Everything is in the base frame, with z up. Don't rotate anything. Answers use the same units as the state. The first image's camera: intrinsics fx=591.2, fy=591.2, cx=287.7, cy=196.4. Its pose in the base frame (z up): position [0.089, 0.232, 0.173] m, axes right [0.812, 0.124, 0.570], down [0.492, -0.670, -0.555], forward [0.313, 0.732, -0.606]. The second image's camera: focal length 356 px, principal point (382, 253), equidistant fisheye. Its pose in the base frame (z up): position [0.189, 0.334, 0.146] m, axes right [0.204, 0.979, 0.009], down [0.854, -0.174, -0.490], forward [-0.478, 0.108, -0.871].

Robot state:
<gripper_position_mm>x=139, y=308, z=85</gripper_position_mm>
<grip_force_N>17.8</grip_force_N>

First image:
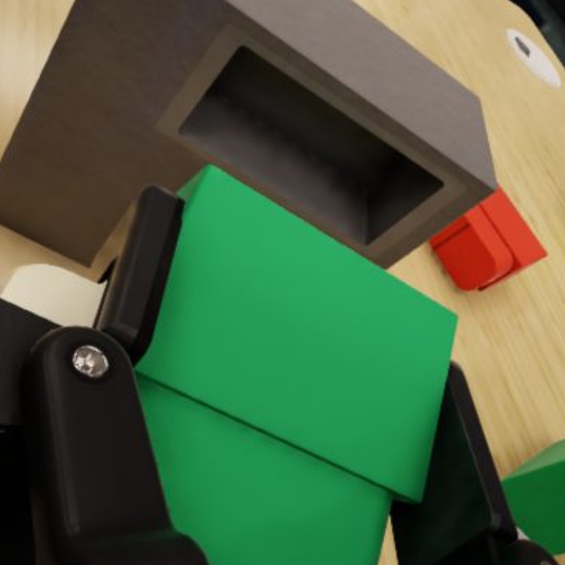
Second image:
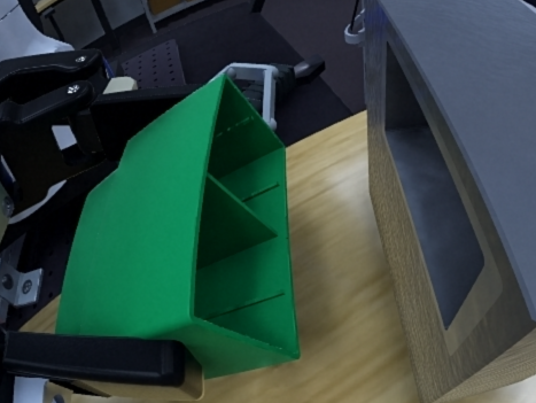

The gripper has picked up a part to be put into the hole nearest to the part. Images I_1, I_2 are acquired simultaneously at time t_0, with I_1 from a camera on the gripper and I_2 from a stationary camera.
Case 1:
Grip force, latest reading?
17.8 N
